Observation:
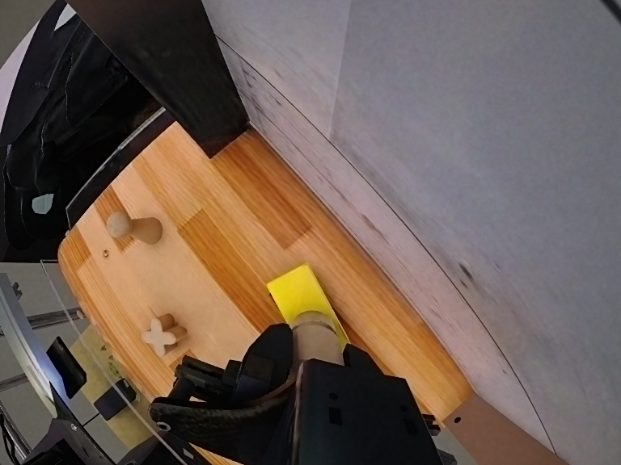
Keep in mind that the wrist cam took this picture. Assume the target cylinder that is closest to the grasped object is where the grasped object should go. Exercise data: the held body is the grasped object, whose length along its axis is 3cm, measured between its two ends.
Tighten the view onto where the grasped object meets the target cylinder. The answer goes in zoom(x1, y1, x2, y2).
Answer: zoom(250, 270, 370, 390)
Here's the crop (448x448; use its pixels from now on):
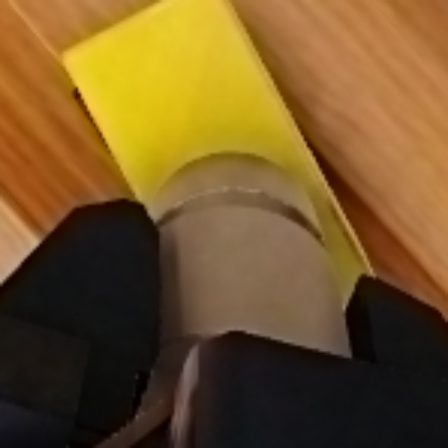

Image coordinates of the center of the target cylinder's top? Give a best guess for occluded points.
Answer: [233, 285]

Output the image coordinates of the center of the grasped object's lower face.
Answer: [232, 297]

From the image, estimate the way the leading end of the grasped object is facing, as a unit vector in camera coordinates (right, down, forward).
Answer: [0.01, -0.16, 0.99]

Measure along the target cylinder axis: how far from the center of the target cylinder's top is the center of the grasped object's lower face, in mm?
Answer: 5.2 mm

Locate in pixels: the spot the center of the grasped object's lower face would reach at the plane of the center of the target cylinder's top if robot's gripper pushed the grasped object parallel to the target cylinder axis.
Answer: [231, 286]

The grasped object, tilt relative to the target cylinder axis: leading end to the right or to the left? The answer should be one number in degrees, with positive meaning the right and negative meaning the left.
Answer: 1

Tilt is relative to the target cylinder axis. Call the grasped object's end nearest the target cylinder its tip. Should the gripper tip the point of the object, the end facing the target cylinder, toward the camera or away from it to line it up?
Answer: Away from it

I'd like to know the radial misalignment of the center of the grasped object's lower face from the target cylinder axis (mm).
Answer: 0.2 mm
